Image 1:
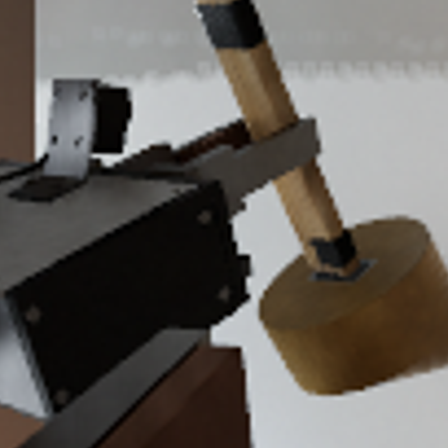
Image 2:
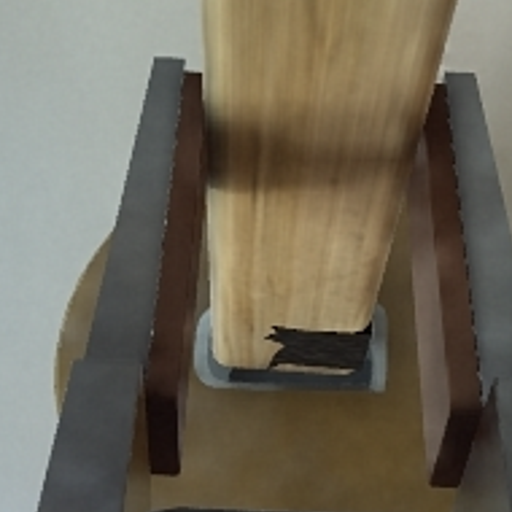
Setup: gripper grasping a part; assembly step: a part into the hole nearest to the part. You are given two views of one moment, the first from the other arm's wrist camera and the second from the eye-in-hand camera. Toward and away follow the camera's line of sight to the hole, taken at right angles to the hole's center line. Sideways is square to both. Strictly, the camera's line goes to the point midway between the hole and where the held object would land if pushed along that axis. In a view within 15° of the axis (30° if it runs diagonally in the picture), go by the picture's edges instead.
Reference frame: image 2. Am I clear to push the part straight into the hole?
Not yet. Tilt the part's back end 7° to the left and 4° away from the viewer, pivoting on its leading end. Move the part 0.0014 m away from the viewer. Then guide it straight in.
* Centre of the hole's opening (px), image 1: (341, 270)
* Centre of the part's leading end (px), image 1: (335, 266)
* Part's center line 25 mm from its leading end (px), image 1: (316, 221)
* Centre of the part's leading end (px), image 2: (286, 346)
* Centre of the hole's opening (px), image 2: (289, 345)
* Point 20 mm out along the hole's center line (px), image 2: (278, 295)
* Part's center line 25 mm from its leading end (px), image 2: (293, 286)
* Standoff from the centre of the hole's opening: 0.0031 m
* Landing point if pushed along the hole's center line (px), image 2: (288, 353)
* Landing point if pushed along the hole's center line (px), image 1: (338, 272)
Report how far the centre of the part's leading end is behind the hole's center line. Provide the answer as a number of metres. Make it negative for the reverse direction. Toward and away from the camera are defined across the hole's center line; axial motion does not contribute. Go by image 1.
-0.0007
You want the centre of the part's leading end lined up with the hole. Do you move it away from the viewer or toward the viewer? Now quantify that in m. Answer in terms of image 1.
0.0007 m away
